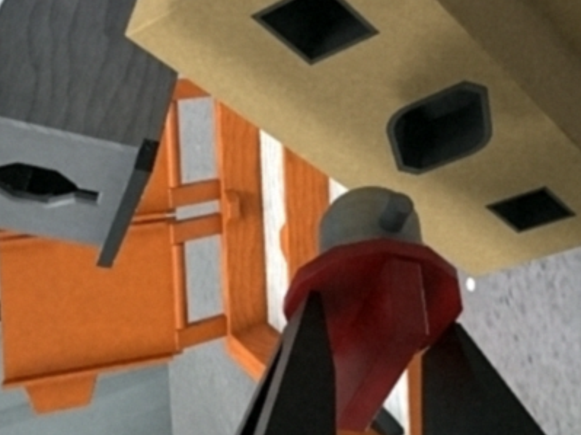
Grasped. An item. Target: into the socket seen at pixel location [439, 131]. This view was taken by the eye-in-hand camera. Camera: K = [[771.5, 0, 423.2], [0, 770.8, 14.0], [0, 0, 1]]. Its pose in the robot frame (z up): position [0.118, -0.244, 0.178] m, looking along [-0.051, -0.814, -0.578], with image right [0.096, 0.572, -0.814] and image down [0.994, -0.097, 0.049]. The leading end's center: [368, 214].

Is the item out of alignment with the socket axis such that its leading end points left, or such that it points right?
left
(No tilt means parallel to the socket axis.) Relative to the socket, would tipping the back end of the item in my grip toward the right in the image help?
No
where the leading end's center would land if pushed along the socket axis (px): [374, 106]
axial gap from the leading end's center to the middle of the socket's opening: 23 mm
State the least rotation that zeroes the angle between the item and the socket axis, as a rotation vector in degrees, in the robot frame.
[6, 3, -13]
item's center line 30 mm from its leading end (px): [379, 382]
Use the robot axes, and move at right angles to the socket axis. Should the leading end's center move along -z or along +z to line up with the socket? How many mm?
-z, 13 mm
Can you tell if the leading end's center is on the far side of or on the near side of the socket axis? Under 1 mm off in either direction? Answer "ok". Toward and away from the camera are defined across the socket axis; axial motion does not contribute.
near side
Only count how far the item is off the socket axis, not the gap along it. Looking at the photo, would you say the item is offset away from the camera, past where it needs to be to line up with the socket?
No
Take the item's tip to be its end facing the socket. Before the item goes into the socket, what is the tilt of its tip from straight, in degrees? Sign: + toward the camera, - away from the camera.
-14°
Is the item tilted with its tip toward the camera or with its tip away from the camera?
It's tilted 14° with its tip away from the camera.
